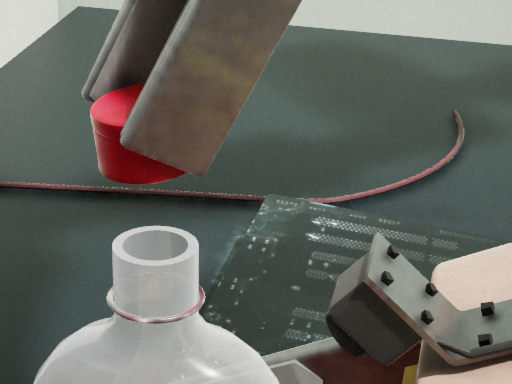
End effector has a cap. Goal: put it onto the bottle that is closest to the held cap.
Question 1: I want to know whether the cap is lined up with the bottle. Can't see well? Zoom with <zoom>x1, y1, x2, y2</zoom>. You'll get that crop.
<zoom>40, 70, 270, 300</zoom>
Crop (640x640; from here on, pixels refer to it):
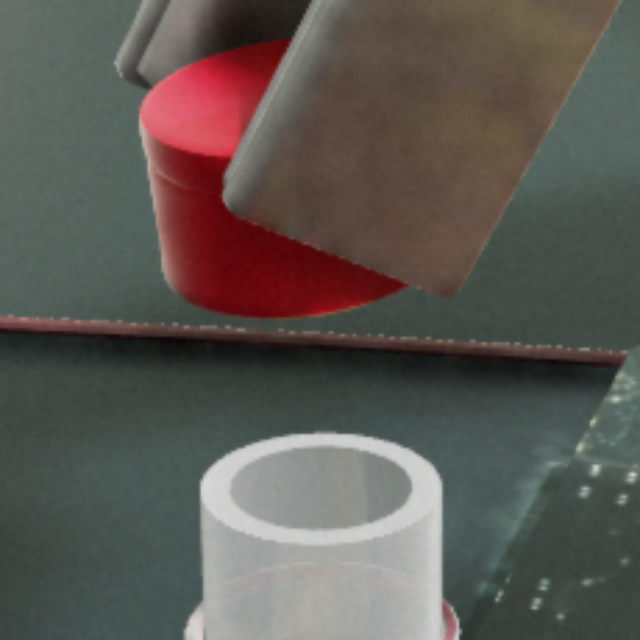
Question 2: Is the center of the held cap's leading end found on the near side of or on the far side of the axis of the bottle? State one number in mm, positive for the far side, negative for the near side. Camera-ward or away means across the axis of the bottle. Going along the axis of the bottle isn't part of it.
4.8
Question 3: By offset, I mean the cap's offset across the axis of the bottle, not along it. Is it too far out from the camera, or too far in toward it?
Too far out from the camera, 4.8 mm.
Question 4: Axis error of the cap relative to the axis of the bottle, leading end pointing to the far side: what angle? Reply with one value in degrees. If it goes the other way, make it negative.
2
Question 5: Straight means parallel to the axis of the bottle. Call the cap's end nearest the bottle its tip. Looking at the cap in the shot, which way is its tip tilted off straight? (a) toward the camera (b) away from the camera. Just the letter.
b
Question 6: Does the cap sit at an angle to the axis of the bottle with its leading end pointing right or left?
Right
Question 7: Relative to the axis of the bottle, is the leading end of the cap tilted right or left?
Right
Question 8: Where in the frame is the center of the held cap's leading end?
[312, 249]
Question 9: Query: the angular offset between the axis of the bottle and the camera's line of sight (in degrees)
63
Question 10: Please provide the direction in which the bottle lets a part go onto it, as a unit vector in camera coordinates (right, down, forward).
[-0.02, 0.91, 0.42]
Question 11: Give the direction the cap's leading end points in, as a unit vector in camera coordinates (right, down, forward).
[0.10, 0.88, 0.46]
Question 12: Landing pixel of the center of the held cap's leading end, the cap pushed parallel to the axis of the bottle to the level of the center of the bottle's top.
[315, 466]
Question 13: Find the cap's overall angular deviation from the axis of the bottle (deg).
8
